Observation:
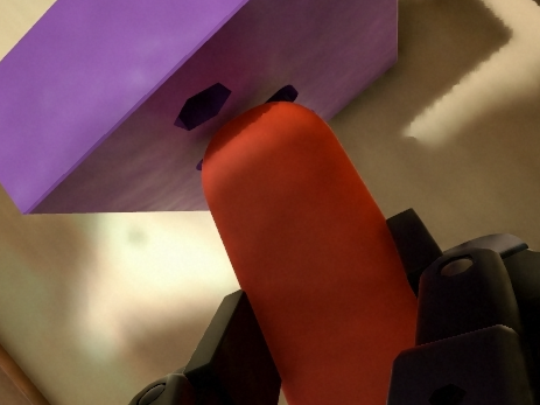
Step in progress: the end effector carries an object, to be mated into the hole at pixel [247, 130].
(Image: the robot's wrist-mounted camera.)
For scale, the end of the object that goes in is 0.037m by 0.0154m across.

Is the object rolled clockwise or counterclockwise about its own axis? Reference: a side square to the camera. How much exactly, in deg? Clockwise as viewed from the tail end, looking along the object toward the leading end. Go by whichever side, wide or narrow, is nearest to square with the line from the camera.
Counterclockwise, 8°
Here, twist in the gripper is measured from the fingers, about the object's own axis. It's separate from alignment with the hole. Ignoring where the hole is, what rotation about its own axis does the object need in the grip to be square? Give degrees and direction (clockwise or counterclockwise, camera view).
3° counterclockwise
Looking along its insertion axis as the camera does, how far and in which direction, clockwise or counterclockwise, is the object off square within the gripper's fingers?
It's 3° clockwise off square in the fingers.
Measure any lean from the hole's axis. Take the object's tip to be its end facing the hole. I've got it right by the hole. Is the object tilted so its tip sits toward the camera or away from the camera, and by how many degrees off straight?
Tip away from the camera, 4°
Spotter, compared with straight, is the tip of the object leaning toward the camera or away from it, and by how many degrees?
Away from the camera, 4°
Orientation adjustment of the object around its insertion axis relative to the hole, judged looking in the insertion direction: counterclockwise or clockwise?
counterclockwise
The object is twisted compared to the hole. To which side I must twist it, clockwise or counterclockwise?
Counterclockwise
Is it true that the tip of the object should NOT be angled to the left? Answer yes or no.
no
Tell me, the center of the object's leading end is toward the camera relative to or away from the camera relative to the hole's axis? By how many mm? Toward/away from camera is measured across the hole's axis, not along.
Toward, 14 mm
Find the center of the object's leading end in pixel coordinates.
[246, 119]
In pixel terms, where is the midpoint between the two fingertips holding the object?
[333, 285]
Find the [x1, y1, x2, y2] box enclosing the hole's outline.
[196, 84, 297, 172]
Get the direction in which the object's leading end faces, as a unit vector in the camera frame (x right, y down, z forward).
[-0.44, -0.88, 0.18]
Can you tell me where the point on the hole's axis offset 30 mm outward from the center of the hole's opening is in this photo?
[308, 206]
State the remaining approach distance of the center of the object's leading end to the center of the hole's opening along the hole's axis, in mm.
2 mm
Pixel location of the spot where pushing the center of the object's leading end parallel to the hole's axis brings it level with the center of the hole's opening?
[241, 113]
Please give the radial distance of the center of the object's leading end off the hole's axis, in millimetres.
14 mm
